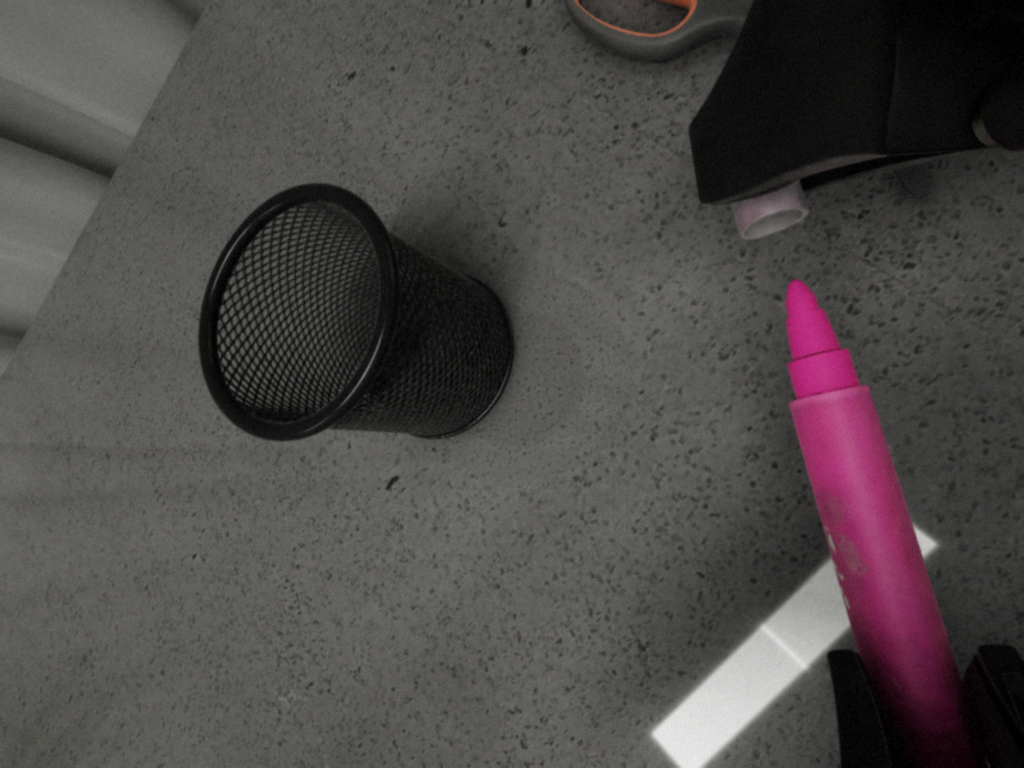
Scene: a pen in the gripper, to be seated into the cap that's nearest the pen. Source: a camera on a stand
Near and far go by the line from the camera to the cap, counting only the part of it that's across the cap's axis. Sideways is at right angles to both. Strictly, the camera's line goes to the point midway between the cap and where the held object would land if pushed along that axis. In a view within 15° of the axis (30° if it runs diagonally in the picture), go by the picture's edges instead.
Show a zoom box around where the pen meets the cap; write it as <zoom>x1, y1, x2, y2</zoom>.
<zoom>550, 100, 900, 450</zoom>
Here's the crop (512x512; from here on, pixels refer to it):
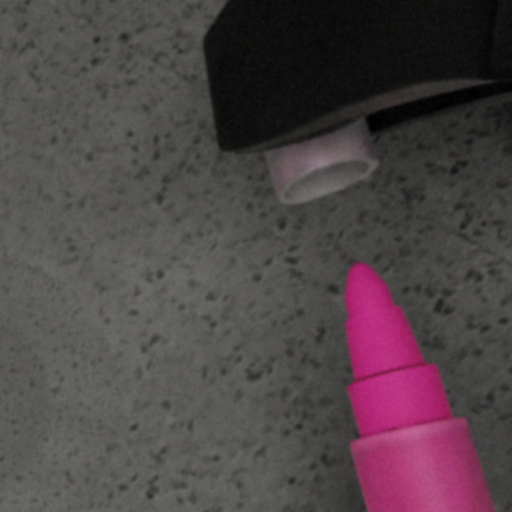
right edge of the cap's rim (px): x=369, y=165
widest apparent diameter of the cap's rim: 89 px
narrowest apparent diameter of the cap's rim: 25 px
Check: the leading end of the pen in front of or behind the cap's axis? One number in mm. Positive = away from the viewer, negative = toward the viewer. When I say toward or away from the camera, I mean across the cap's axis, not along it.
-8.1
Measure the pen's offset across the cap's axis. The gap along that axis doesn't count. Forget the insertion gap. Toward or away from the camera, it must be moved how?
Away from the camera
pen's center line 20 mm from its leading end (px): x=396, y=395
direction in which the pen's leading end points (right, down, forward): [-0.19, -0.97, 0.16]
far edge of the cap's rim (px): x=329, y=192
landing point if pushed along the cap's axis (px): x=326, y=163
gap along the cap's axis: 16.1 mm
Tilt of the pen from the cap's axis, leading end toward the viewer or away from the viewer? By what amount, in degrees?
0.3° toward
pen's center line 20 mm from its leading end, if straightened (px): x=397, y=394
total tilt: 0.5°
